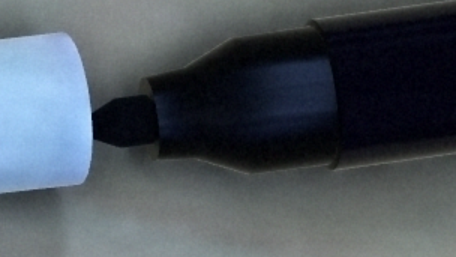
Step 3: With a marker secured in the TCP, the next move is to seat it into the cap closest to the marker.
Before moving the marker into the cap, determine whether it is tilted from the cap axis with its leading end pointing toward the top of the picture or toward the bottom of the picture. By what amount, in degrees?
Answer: 1.3 degrees down

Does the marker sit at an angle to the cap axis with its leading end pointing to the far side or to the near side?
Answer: far side

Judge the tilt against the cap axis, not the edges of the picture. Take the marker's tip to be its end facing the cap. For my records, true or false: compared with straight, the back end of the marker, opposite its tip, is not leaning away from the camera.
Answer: True

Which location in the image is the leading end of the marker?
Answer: [83, 128]

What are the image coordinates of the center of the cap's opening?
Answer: [70, 108]

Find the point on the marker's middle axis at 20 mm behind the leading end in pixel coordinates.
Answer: [286, 100]

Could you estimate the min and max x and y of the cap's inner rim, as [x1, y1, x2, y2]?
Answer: [49, 34, 91, 182]

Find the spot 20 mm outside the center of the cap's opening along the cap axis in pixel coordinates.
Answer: [271, 85]

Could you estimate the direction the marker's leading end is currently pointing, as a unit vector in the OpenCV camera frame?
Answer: [-0.95, 0.13, -0.27]

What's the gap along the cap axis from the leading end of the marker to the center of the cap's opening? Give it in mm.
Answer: 1.4 mm

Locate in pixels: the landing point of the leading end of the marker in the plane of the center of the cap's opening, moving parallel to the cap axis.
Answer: [69, 129]

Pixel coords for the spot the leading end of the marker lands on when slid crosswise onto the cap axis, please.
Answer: [84, 106]
